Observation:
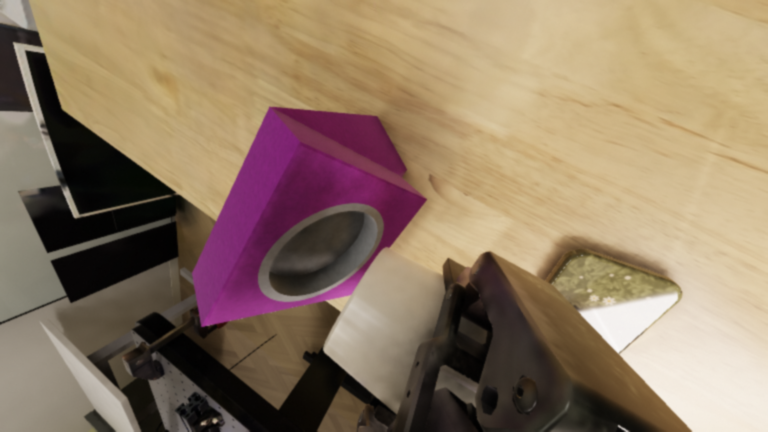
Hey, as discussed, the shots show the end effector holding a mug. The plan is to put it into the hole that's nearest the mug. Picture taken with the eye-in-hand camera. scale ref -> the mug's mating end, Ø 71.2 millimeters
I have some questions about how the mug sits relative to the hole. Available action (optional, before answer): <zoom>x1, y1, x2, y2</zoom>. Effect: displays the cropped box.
<zoom>190, 170, 440, 420</zoom>
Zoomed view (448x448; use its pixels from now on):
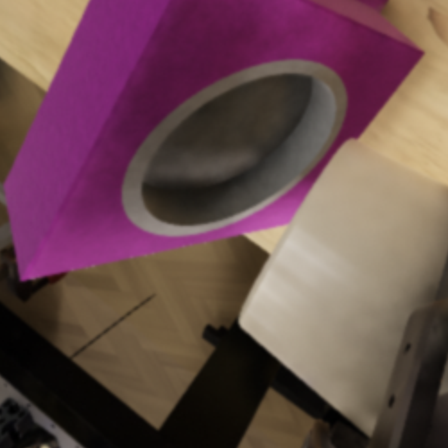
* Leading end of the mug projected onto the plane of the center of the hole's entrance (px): (262, 166)
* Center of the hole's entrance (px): (251, 155)
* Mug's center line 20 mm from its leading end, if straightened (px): (331, 273)
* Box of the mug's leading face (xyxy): [236, 136, 350, 322]
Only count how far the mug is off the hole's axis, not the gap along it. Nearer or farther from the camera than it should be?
farther
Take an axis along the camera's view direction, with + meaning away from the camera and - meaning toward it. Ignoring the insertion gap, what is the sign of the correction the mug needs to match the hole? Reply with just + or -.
-
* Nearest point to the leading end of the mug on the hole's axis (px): (289, 214)
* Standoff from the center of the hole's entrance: 26.7 mm
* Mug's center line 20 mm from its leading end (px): (349, 255)
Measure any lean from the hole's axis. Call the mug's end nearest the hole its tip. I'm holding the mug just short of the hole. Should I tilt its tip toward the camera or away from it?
Away from the camera.
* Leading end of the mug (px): (299, 222)
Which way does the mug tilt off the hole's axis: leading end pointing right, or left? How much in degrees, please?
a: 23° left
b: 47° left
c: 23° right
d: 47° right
a
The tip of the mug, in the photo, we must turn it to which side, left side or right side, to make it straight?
right
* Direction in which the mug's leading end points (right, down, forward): [-0.86, -0.50, 0.14]
